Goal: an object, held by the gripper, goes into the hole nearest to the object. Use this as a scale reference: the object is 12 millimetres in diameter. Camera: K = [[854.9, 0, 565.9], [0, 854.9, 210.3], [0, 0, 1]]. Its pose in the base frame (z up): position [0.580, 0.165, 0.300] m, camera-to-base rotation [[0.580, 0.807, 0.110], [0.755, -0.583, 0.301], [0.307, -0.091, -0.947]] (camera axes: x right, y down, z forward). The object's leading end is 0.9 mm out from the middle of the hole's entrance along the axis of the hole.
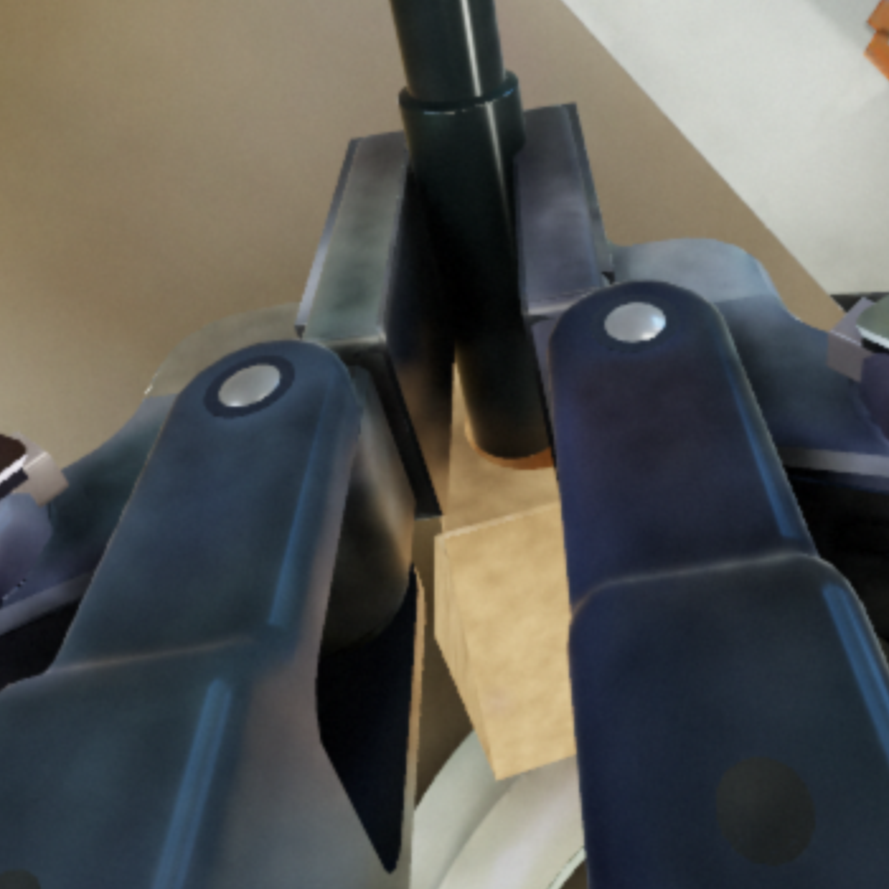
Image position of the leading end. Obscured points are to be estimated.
[519, 424]
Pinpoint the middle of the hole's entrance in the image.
[535, 416]
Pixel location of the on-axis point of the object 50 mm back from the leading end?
[447, 31]
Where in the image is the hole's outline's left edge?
[464, 427]
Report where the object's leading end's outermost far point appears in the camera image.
[515, 392]
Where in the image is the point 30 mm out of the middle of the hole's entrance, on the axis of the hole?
[508, 207]
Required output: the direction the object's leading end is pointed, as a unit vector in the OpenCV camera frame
[0.11, 0.86, 0.49]
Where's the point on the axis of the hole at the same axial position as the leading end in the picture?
[535, 411]
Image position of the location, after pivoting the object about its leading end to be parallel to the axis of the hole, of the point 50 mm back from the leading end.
[462, 27]
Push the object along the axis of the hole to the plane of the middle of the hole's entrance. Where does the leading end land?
[520, 429]
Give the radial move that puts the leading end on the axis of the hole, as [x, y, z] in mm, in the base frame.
[0.3, 2.6, -1.1]
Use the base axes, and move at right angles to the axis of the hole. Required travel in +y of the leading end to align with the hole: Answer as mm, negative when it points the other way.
2.6
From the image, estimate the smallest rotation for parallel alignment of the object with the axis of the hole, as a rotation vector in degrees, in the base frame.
[-1, 0, -2]
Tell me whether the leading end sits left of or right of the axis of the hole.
left
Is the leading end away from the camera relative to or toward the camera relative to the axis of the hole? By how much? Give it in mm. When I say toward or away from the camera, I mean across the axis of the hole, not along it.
toward, 1.9 mm
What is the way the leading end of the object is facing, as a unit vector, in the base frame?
[0.81, -0.28, -0.51]
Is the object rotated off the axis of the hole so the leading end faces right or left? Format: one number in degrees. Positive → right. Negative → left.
2
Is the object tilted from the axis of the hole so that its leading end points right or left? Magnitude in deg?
right, 2 degrees
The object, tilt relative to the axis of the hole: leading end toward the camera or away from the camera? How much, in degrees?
away, 1 degree
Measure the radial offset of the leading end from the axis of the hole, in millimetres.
2.9 mm
